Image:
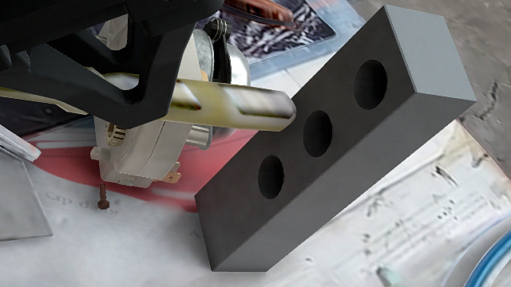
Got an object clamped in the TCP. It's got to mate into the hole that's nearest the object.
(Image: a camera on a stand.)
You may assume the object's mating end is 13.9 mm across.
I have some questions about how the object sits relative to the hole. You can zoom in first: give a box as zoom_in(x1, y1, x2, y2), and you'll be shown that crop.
zoom_in(170, 0, 390, 220)
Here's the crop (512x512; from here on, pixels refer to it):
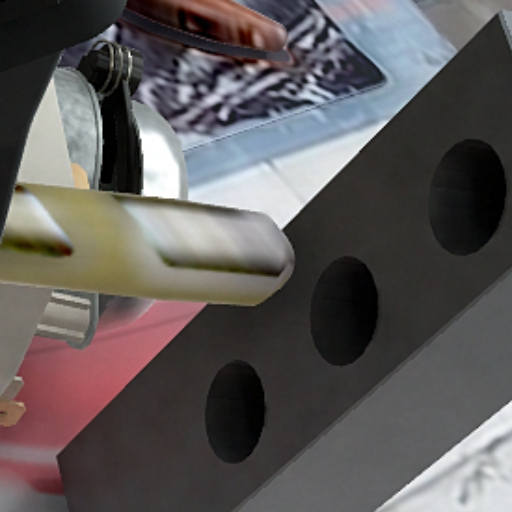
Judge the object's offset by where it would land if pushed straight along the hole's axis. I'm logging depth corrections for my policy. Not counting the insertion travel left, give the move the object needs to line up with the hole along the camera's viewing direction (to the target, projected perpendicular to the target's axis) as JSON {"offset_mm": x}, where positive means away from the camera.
{"offset_mm": -7}
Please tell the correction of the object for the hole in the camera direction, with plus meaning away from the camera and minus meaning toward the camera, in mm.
-7 mm
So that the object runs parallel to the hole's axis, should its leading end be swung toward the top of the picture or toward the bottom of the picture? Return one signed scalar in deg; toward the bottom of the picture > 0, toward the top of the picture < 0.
1
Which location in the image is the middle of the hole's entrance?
(343, 311)
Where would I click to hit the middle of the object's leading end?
(283, 262)
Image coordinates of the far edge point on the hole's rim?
(310, 307)
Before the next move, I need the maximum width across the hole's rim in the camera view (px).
110
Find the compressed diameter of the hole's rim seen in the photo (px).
67
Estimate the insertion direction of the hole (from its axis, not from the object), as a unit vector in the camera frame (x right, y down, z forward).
[0.83, 0.08, 0.56]
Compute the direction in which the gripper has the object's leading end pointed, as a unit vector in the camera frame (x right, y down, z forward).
[0.84, 0.07, 0.54]
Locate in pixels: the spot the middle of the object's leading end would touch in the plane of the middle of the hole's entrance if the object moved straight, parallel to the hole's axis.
(319, 266)
